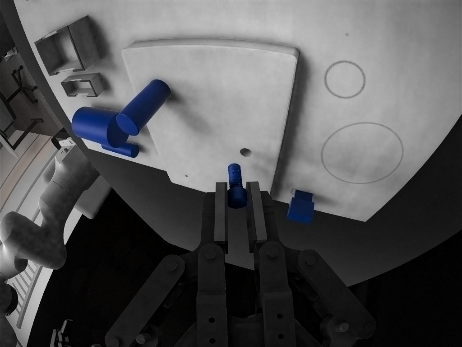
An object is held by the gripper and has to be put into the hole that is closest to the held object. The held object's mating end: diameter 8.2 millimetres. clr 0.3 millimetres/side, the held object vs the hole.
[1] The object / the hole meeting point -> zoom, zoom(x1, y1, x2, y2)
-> zoom(160, 110, 260, 210)
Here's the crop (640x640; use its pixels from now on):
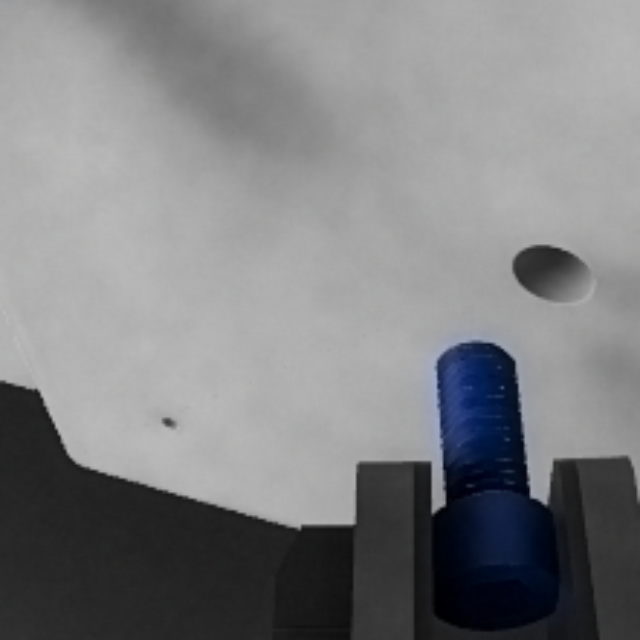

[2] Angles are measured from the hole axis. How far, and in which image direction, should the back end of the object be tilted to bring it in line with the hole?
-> 21° to the left

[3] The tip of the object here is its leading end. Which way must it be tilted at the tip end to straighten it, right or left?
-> right

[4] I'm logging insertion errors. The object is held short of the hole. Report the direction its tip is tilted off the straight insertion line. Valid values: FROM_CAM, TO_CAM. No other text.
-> FROM_CAM

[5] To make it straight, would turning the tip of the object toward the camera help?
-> Yes

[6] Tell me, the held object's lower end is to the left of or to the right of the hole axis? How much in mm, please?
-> left, 4.3 mm

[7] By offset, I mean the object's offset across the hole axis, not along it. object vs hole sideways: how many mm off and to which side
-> 4.3 mm, left
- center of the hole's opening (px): (553, 276)
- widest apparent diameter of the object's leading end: 81 px
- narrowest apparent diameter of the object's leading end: 50 px
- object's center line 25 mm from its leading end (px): (494, 573)
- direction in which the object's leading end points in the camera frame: [-0.06, -0.79, 0.61]
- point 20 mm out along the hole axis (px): (499, 418)
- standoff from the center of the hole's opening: 14.4 mm
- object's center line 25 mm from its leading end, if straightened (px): (394, 567)
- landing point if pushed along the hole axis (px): (515, 266)
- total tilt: 22°
